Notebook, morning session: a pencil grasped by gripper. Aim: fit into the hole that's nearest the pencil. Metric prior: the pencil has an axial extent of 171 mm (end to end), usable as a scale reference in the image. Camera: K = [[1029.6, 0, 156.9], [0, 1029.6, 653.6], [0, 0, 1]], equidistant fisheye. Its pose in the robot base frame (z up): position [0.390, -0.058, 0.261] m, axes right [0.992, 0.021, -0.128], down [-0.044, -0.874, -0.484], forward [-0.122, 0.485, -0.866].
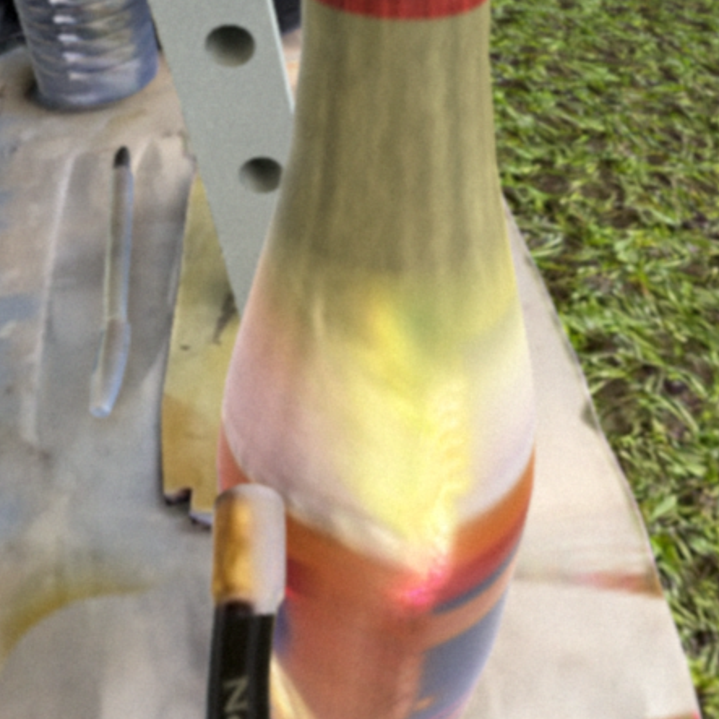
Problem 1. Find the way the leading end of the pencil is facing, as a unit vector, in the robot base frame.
[0.01, 1.00, -0.02]

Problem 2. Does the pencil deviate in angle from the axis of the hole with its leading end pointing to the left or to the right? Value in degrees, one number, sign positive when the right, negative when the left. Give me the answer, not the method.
0

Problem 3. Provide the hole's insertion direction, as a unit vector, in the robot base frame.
[0.01, 1.00, 0.00]

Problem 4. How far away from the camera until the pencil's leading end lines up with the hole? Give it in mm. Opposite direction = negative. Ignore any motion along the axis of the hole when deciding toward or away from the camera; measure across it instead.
-0.3

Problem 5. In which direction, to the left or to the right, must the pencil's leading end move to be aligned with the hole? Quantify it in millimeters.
Right, 0.2 mm

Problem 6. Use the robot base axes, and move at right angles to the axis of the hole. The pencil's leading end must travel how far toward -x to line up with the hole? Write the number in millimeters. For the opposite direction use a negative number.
-0.2
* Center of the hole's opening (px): (229, 46)
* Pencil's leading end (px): (248, 502)
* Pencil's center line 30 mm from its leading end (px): (252, 661)
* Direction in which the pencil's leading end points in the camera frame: [0.03, -0.87, 0.50]
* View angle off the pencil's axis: 52 deg
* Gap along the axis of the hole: 159.6 mm
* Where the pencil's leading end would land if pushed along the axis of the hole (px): (229, 47)
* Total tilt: 1 deg
